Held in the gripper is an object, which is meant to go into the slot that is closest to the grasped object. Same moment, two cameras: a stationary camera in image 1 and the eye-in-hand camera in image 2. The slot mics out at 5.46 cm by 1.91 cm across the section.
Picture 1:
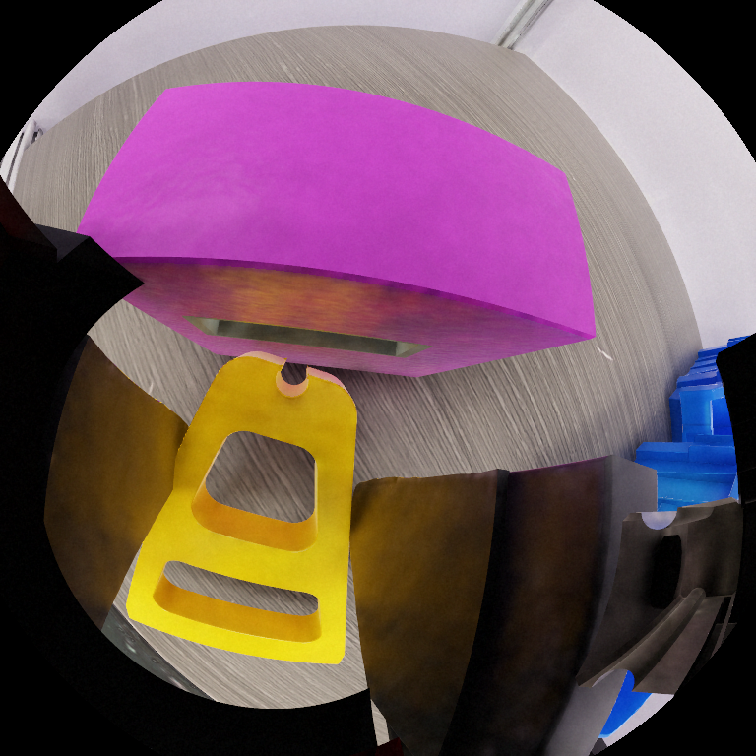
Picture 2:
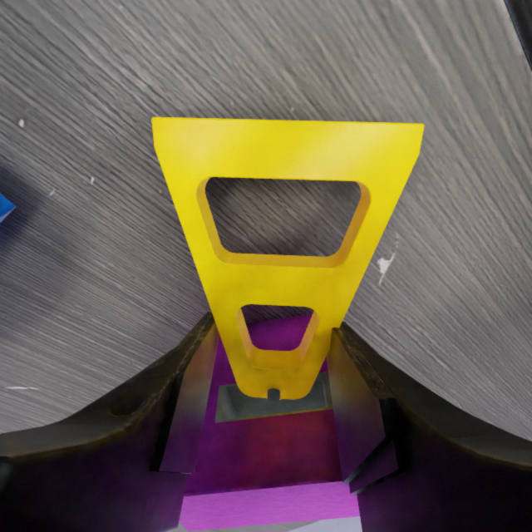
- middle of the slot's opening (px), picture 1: [305, 338]
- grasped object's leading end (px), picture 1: [296, 364]
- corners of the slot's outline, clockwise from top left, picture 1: [194, 317], [419, 344], [395, 356], [216, 335]
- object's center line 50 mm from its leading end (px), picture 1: [254, 521]
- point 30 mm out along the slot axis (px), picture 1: [294, 454]
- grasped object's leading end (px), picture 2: [273, 388]
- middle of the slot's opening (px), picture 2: [273, 396]
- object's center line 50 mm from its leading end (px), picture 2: [277, 302]
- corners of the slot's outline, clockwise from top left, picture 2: [224, 386], [321, 374], [328, 407], [221, 420]
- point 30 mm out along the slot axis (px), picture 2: [262, 360]
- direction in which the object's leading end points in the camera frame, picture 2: [-0.03, 0.93, 0.36]
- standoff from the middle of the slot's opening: 7.1 mm
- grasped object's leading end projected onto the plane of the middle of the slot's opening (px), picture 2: [276, 396]
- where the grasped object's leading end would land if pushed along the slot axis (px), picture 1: [300, 337]

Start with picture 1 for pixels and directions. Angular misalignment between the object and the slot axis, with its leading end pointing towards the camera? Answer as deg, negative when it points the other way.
14.0

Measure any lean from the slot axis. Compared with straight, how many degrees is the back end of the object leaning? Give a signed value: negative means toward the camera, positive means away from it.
+14.0°

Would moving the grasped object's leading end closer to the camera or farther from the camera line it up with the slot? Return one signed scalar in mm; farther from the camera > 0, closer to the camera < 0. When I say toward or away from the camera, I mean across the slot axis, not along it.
0.2

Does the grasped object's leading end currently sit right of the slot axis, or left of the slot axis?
left

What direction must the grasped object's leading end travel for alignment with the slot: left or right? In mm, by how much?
right, 1.5 mm

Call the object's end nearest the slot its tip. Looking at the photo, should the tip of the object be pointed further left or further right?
It should be pointed further left.

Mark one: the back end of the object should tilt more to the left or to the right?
right

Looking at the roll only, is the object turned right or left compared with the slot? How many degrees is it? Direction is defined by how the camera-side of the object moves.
right, 2.8 degrees

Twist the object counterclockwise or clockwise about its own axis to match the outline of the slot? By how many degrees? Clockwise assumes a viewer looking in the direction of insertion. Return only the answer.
counterclockwise, 2.8 degrees
